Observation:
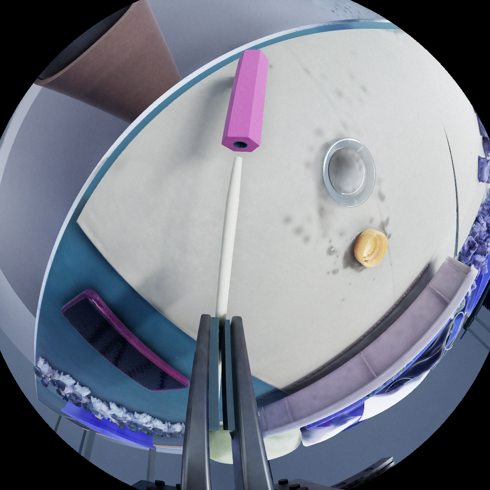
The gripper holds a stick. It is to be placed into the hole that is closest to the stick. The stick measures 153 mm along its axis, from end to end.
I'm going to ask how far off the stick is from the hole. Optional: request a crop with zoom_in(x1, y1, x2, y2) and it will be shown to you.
zoom_in(190, 110, 300, 220)
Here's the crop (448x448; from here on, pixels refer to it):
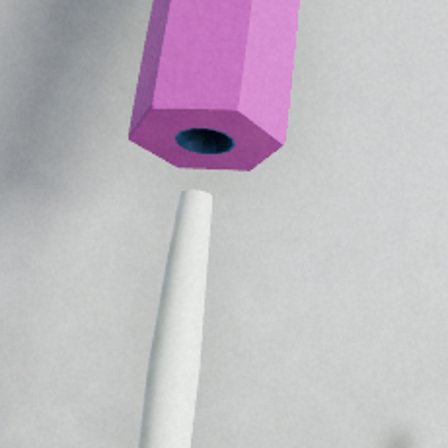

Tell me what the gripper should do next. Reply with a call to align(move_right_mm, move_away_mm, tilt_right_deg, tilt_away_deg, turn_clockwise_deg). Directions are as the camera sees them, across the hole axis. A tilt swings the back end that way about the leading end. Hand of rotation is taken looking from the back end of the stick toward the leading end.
align(0.2, -0.4, 0, -2, 0)
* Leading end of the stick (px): [196, 192]
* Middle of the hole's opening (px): [205, 141]
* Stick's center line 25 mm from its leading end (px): [164, 440]
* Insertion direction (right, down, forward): [0.11, -0.99, -0.07]
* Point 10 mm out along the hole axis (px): [193, 231]
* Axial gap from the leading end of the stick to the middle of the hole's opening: 5.6 mm
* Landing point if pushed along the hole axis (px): [203, 142]
